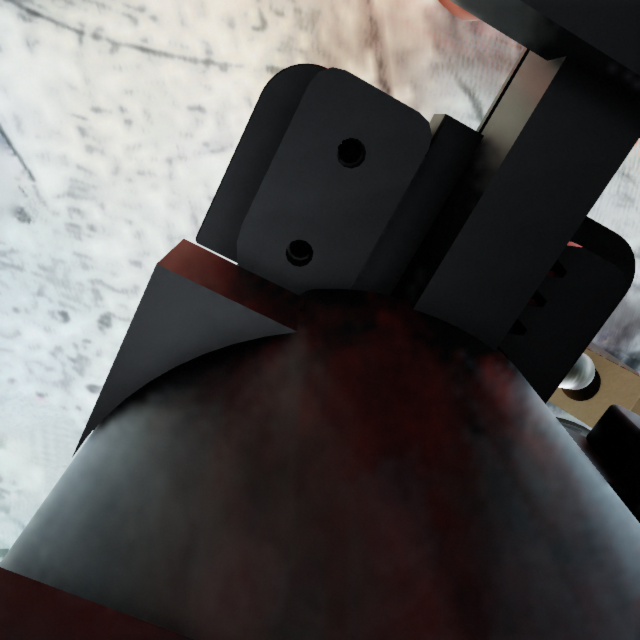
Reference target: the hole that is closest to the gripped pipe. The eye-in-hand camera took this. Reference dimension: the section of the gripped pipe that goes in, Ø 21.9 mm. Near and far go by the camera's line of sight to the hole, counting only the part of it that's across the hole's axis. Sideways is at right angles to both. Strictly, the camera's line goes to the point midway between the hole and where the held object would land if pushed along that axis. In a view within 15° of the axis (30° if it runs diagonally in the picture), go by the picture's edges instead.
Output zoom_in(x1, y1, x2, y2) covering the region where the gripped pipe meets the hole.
zoom_in(530, 330, 640, 440)
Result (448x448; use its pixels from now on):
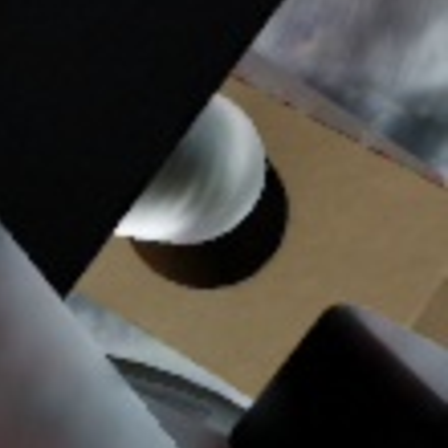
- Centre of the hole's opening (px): [203, 209]
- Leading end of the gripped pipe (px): [181, 164]
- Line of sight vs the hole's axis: 21°
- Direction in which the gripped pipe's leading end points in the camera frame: [0.64, 0.14, 0.76]
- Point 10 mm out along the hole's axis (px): [178, 198]
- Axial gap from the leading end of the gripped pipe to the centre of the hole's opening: 21.9 mm
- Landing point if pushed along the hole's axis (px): [235, 191]
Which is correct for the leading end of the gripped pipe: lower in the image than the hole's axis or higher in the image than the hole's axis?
Higher
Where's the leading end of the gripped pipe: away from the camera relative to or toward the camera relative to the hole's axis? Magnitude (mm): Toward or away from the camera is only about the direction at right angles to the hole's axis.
Toward, 2.8 mm
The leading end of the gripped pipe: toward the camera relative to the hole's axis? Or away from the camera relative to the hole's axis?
Toward
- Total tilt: 7°
